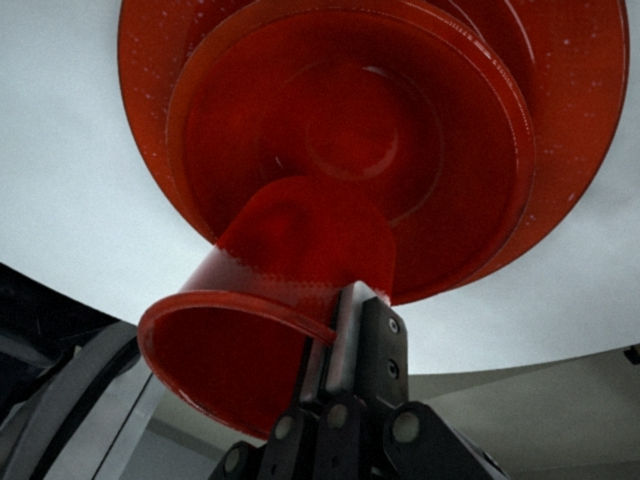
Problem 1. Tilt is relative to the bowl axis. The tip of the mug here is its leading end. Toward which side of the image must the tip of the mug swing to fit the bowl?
Left
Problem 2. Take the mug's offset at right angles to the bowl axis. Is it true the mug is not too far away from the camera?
No
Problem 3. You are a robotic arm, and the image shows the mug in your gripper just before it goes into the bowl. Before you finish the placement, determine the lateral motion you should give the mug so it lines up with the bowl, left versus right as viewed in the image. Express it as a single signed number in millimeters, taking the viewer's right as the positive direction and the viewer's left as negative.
+1 mm
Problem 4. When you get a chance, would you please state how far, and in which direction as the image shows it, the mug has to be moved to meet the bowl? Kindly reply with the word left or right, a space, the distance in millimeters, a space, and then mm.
right 1 mm
